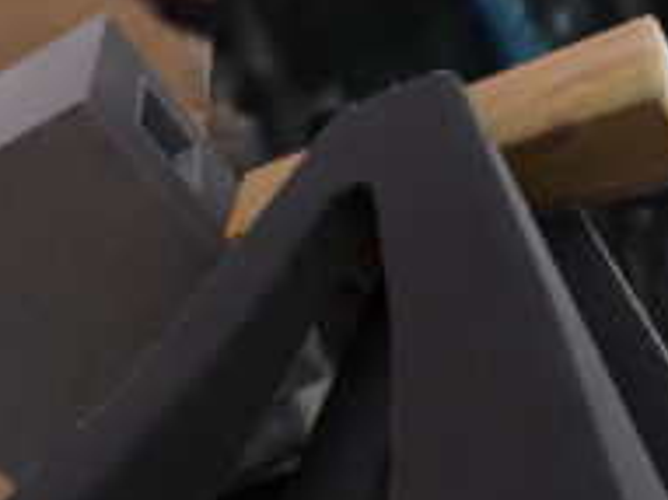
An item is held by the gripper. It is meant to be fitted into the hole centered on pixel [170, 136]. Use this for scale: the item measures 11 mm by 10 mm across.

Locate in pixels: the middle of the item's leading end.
[263, 228]

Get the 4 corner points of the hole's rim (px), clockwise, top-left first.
[144, 79], [197, 147], [197, 193], [139, 123]

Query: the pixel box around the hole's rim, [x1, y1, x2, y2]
[139, 79, 197, 193]

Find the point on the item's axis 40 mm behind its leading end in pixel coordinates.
[583, 125]

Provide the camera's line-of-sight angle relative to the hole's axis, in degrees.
72 deg

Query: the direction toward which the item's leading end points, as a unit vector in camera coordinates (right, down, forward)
[-0.78, 0.25, 0.58]

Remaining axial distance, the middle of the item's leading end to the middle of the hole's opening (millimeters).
5.7 mm

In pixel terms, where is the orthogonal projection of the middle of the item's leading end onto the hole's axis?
[209, 115]

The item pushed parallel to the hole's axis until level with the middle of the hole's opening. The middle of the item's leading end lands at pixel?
[223, 248]

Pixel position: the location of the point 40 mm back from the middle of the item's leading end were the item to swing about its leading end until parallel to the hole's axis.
[569, 74]

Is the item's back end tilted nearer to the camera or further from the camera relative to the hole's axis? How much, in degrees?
Nearer, 26 deg

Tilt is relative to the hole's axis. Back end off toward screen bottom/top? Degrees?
Toward screen bottom, 4°

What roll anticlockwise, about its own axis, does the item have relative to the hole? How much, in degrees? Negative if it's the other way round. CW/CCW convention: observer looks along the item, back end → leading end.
3

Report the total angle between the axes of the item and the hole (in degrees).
26 deg
